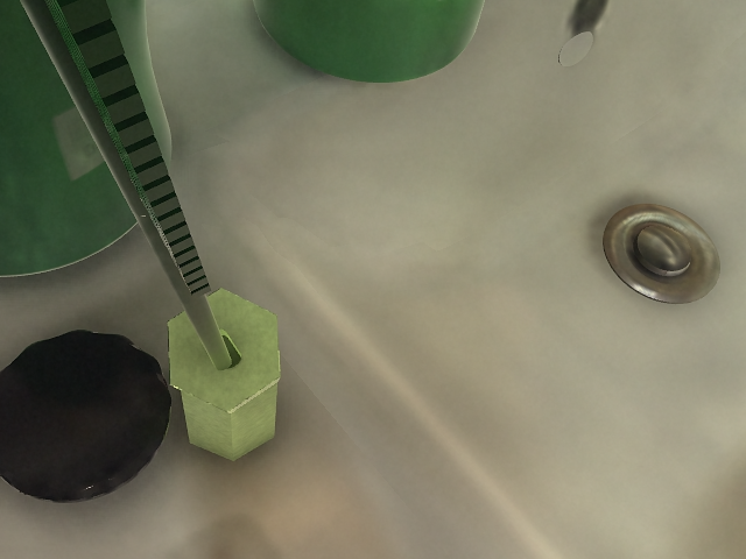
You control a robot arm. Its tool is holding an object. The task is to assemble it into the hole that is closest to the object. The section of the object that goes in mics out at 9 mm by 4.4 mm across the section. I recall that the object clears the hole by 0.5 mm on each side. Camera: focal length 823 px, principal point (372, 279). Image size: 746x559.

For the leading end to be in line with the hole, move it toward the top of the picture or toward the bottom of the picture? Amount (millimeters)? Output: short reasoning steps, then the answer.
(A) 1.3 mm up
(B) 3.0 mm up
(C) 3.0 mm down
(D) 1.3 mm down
Leading end at (218, 354), hole at (224, 349)
Gap along the axis ≈ 0.6 mm
Pushed straight in, it lands at (218, 354)
Its miss has a component of 5.4 px toward the bottom of the picture
Scale that way ≈ 4.01 px/mm
Offset = 5.4 / 4.01 = 1.3 mm
Answer: A

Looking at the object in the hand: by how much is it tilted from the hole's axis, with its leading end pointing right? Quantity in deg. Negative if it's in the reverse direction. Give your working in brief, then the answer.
Leading end at (218, 354)
50 mm back along its center line: (195, 305)
If it were straight, that would be at (206, 333)
The difference has a component of 11.9 px left
At about 5.38 px/mm, that's 11.9 / 5.38 = 2.2 mm
Its back end leans asin(2.2 / 50) = 3° that way, so its leading end points right
Answer: 3

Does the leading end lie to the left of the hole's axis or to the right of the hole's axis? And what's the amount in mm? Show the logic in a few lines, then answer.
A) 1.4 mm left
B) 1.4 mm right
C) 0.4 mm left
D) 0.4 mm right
Leading end at (218, 354), hole at (224, 349)
Gap along the axis ≈ 0.6 mm
Pushed straight in, it lands at (218, 354)
Its miss has a component of 5.7 px left
Scale that way ≈ 4.08 px/mm
Offset = 5.7 / 4.08 = 1.4 mm
Answer: A

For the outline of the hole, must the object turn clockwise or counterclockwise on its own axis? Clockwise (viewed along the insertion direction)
Counterclockwise

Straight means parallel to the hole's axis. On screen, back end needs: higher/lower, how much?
Lower, 6°

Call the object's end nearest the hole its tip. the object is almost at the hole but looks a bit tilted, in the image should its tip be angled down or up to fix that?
its tip should be angled up.

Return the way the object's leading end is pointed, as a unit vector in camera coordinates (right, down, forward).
[-0.09, 0.27, 0.96]

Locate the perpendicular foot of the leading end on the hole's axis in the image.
(224, 348)
